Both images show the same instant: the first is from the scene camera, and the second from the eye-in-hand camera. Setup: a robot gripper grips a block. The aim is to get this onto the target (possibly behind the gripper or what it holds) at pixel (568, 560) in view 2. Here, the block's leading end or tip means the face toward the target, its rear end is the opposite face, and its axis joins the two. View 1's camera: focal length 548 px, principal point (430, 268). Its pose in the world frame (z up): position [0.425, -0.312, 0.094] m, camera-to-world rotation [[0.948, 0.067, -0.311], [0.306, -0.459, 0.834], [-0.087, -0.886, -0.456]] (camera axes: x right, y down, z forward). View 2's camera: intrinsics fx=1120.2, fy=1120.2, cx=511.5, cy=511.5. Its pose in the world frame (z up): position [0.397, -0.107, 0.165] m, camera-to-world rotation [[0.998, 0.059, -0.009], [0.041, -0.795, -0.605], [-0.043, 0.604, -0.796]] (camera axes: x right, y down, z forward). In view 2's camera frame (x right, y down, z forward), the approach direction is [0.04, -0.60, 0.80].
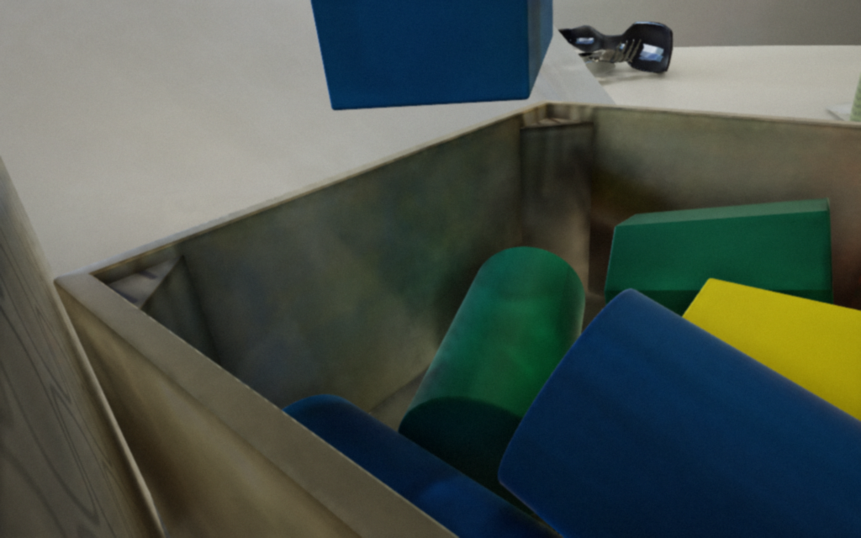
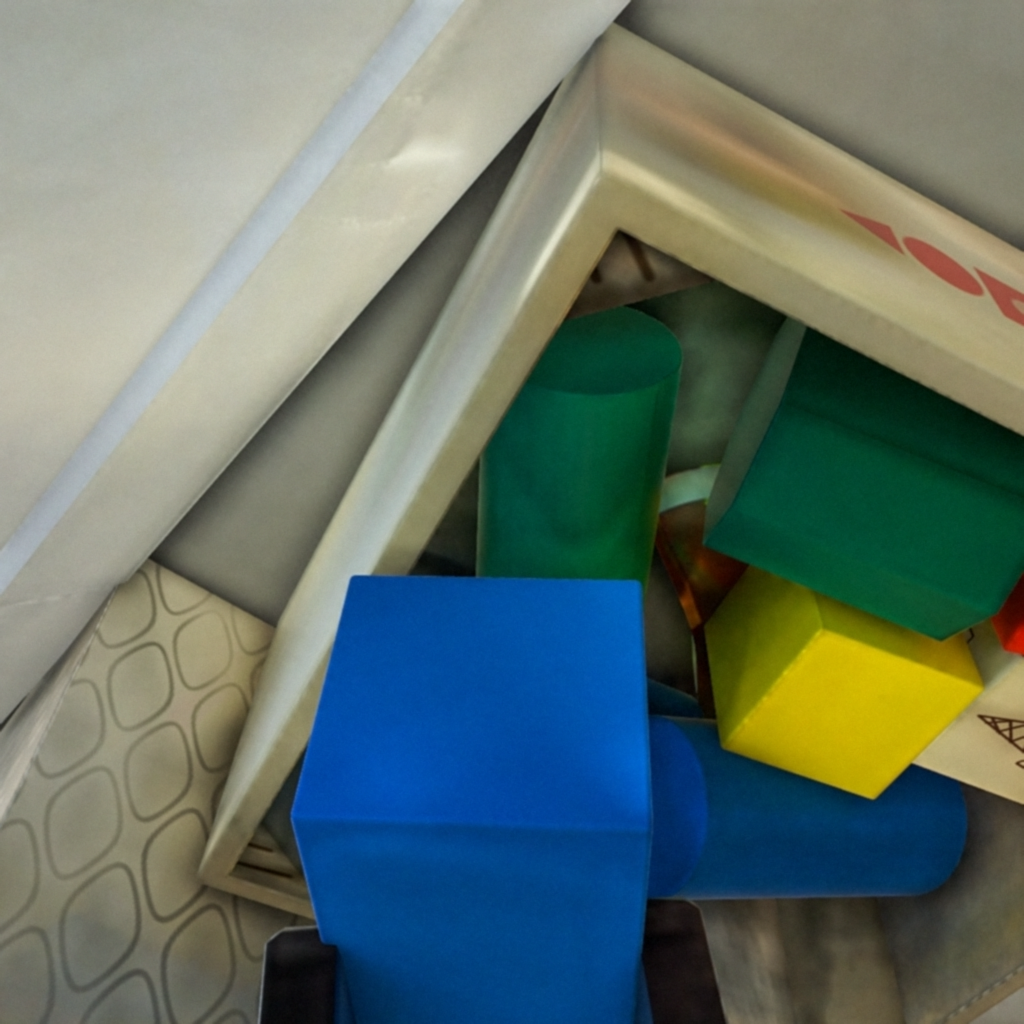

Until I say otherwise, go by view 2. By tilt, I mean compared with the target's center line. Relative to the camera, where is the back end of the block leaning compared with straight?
Away from the camera

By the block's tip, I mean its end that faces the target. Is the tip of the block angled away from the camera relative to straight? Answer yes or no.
no

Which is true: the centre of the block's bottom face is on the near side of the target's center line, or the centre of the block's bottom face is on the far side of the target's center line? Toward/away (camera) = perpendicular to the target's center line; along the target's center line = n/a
near side

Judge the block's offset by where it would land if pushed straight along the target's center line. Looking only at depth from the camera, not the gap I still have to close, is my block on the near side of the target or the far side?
It's on the near side.

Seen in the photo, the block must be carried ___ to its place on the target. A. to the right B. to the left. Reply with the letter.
A

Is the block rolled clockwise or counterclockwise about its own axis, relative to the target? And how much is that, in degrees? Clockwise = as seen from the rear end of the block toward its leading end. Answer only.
4° counterclockwise

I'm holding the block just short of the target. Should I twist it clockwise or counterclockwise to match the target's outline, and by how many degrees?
Clockwise, 4 degrees.

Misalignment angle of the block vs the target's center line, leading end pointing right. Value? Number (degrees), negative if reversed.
1
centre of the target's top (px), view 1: (504, 305)
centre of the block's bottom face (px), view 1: (464, 67)
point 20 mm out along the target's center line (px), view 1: (502, 216)
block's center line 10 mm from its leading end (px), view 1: (459, 8)
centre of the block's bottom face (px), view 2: (503, 762)
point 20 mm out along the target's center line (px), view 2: (567, 652)
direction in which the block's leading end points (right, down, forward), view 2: [0.06, -0.63, 0.77]
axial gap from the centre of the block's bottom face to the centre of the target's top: 46.4 mm
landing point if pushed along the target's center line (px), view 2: (518, 518)
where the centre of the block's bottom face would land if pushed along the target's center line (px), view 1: (476, 285)
